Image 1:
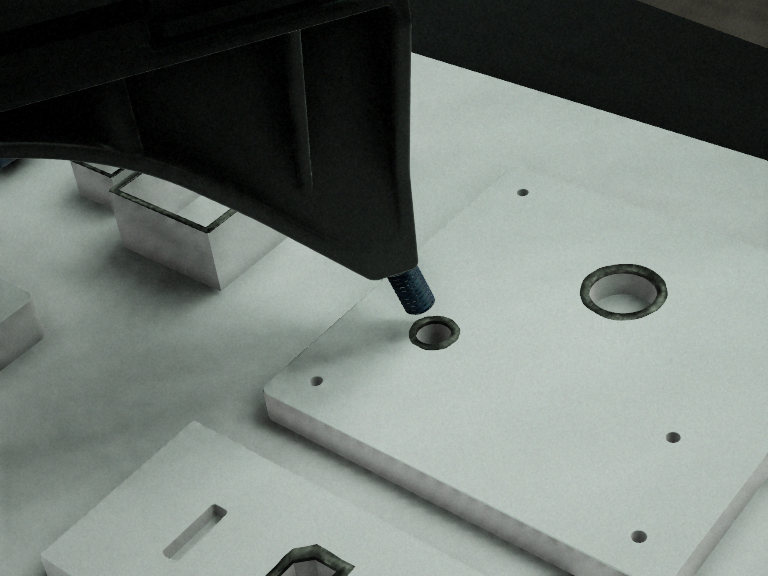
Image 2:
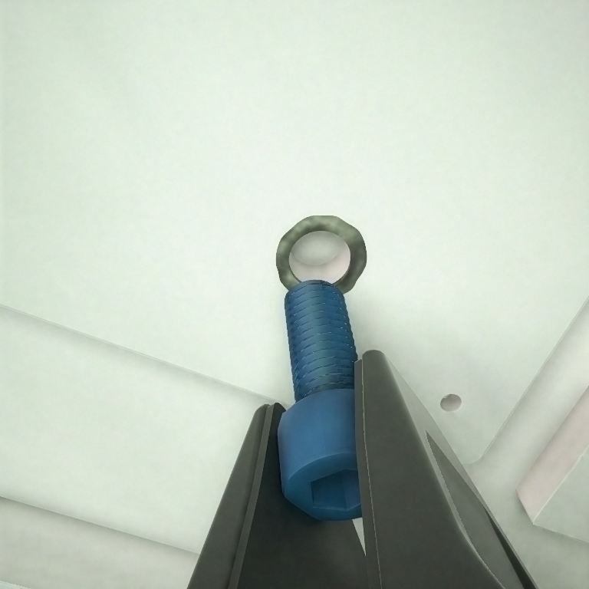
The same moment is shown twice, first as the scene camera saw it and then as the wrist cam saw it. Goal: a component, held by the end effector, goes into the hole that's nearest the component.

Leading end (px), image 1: (420, 304)
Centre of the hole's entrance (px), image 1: (433, 332)
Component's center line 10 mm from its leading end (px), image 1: (404, 275)
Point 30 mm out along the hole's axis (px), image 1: (422, 237)
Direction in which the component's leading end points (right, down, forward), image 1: [0.40, 0.72, 0.56]
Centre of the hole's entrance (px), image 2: (320, 260)
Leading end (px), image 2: (314, 301)
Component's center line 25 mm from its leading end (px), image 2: (341, 462)
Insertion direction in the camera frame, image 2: [-0.04, -0.40, 0.91]
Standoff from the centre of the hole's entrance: 7.6 mm
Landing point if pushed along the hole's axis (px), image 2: (310, 280)
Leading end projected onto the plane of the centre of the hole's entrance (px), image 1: (423, 327)
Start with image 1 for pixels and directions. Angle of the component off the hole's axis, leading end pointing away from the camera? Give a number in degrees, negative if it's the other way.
-2
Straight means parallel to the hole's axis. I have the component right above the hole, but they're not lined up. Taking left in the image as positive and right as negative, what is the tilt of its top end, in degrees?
17°
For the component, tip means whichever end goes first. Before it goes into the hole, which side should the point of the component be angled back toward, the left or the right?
It should be angled back toward the left.
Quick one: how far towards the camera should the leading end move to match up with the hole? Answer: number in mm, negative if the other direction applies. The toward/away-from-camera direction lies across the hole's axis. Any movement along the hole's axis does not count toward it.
2.2
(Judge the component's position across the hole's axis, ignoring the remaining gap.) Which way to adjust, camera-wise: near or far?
Near.
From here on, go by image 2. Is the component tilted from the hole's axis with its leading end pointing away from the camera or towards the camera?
Towards
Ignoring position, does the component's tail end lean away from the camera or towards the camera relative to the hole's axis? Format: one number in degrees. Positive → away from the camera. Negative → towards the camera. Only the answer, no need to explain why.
18
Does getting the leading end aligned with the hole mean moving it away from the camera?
No
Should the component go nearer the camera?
Yes
